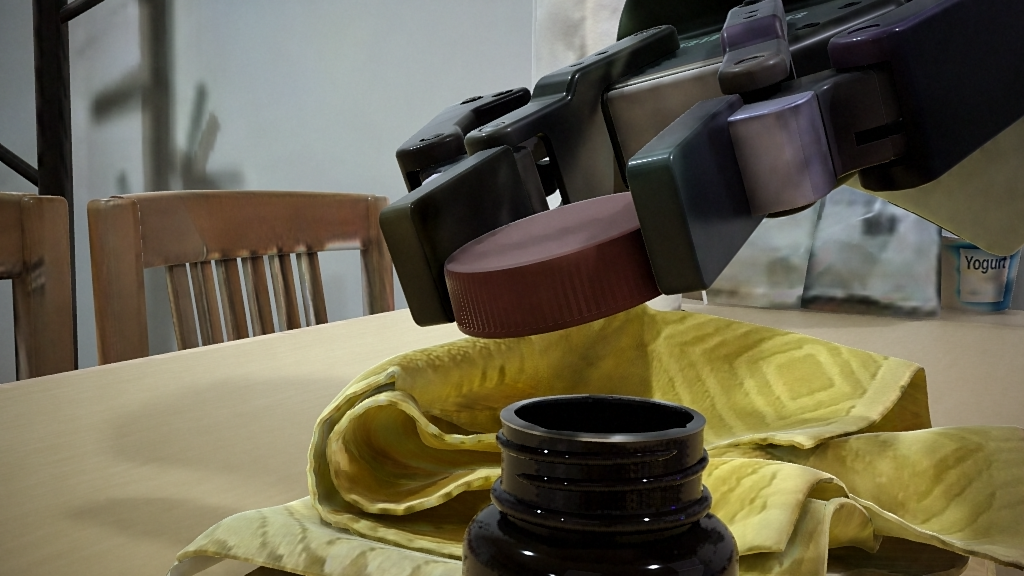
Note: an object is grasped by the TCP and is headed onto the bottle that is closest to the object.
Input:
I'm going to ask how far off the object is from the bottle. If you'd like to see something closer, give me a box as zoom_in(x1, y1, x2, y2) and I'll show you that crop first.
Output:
zoom_in(290, 56, 810, 576)
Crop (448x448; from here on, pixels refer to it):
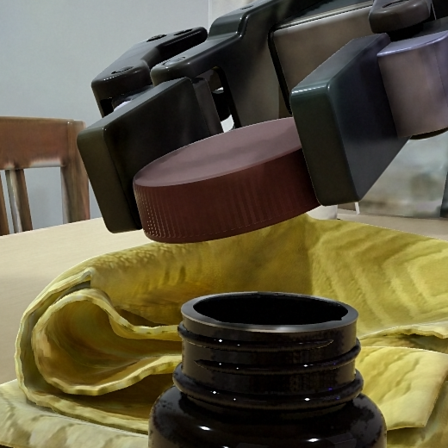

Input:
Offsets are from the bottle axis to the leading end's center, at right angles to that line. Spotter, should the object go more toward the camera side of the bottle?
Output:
No

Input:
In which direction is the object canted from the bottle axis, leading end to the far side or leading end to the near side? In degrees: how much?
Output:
Far side, 9 degrees

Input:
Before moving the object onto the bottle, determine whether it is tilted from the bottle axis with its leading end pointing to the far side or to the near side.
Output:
Far side

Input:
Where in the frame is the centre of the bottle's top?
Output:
(269, 308)

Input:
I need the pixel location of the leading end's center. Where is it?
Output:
(248, 201)

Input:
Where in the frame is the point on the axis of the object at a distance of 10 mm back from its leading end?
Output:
(234, 152)

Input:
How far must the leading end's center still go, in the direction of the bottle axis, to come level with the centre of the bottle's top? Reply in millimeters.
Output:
22 mm

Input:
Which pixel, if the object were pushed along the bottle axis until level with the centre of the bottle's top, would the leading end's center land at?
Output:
(246, 312)

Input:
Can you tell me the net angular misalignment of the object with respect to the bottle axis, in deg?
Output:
19 degrees
